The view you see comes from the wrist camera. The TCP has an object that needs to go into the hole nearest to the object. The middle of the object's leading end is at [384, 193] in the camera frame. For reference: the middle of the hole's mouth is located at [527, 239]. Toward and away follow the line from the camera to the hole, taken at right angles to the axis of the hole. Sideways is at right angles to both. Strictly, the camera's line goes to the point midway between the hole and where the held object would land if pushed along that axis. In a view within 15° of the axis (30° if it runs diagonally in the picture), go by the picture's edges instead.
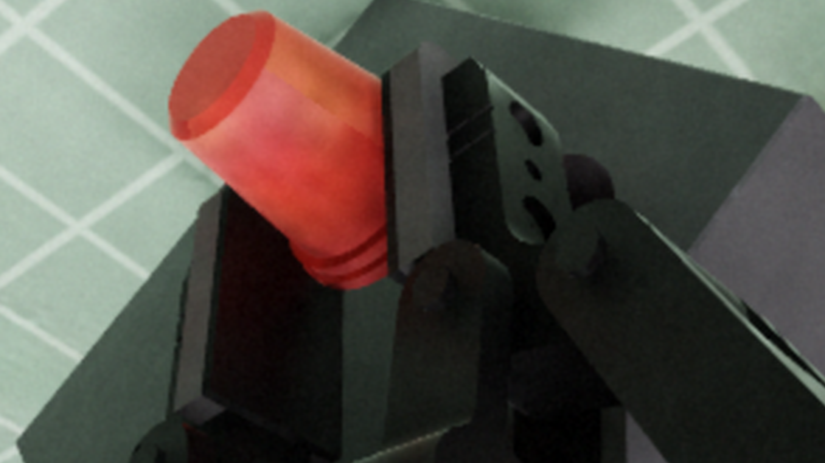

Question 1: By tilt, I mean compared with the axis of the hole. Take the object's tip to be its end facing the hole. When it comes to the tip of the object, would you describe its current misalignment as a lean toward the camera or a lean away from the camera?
Away

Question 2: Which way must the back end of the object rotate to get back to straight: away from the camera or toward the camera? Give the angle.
Away from the camera, 4°

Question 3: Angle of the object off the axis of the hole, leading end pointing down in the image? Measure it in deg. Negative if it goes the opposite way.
-4

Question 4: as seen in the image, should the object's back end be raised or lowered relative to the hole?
it should be raised.

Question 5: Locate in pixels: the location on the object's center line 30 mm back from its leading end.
[220, 73]

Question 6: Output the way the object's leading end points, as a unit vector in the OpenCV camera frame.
[0.64, 0.51, 0.57]

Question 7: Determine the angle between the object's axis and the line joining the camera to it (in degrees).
58°

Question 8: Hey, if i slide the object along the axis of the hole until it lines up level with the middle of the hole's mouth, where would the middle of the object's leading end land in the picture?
[483, 278]
